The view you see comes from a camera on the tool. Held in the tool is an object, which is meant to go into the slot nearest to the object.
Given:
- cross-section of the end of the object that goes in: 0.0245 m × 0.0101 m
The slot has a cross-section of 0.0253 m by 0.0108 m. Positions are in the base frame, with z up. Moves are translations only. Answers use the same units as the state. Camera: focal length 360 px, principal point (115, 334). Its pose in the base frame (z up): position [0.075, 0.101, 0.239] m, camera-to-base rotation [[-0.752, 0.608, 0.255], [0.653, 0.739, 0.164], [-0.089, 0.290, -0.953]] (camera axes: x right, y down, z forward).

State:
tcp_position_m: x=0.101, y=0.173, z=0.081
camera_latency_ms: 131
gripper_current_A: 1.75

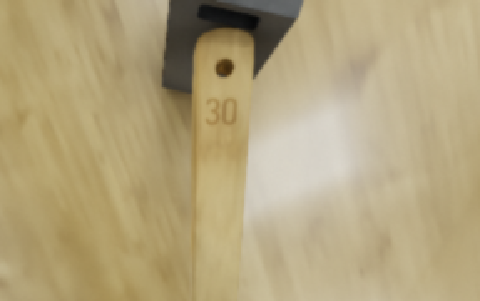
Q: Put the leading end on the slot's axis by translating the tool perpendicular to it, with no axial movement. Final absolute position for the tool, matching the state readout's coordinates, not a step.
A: x=0.101, y=0.173, z=0.088
